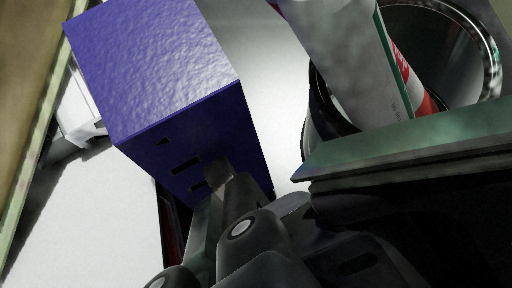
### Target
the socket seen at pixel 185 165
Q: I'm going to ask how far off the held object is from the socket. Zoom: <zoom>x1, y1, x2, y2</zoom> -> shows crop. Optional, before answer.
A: <zoom>150, 100, 260, 210</zoom>
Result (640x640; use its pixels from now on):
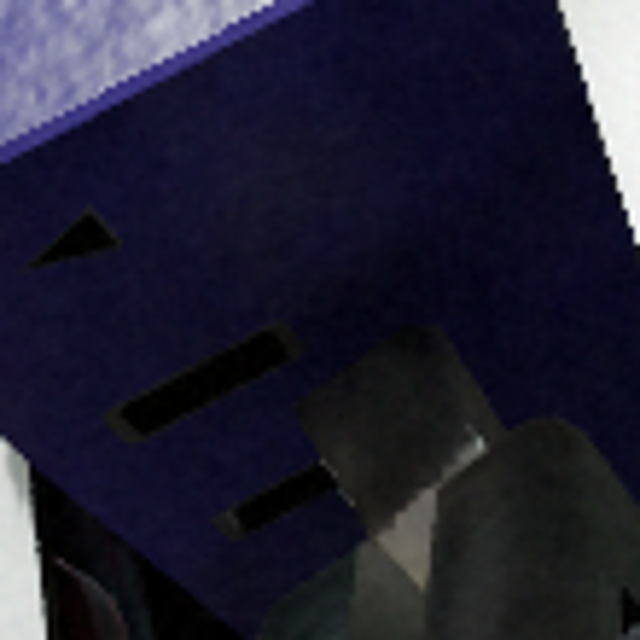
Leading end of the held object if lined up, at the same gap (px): (232, 439)
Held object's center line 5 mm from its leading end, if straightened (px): (408, 450)
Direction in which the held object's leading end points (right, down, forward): [-0.53, -0.82, 0.20]

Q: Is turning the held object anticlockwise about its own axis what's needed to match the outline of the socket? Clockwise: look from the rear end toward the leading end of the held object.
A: No
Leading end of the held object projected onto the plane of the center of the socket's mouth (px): (335, 307)

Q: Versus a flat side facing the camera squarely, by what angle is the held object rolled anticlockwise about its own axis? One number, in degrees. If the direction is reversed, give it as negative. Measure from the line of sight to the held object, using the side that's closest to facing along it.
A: 21
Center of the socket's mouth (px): (205, 383)

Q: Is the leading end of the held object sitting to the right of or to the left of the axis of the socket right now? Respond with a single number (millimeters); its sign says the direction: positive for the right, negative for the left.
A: 7.2

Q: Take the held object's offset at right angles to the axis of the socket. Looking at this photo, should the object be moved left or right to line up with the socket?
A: It should be moved left.
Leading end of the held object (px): (363, 362)

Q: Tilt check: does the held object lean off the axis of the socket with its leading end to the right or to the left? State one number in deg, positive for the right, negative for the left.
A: -5
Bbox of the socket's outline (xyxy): [115, 328, 292, 437]
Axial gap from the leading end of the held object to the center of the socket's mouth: 3.2 mm

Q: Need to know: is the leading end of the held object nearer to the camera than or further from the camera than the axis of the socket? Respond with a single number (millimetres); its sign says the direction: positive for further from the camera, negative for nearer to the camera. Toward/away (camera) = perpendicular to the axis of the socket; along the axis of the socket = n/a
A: -1.3

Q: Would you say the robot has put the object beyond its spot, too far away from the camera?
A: No
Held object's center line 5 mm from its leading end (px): (417, 449)

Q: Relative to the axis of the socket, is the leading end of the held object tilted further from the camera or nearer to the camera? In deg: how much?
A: 8° nearer

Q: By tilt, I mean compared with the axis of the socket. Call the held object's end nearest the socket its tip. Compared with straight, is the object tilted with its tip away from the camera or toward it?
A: It's tilted with its tip toward the camera.
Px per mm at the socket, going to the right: 20.8
